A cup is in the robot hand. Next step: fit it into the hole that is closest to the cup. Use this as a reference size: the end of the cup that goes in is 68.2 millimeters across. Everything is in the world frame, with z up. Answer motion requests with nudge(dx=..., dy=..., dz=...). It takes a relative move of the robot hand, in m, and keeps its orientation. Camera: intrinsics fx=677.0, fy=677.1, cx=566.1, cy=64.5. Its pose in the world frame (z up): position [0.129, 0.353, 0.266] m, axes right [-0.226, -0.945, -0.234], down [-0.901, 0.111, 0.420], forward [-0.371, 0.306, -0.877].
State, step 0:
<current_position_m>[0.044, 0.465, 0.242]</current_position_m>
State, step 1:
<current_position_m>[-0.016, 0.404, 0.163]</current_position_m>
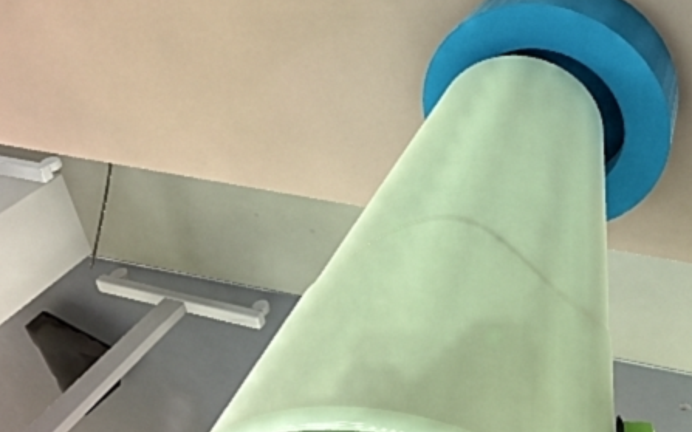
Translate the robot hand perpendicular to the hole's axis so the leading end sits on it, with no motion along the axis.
nudge(dx=-0.004, dy=-0.006, dz=0.000)
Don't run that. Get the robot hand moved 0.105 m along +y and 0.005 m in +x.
nudge(dx=0.005, dy=0.105, dz=0.000)
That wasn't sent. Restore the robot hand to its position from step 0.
nudge(dx=0.060, dy=0.061, dz=0.079)
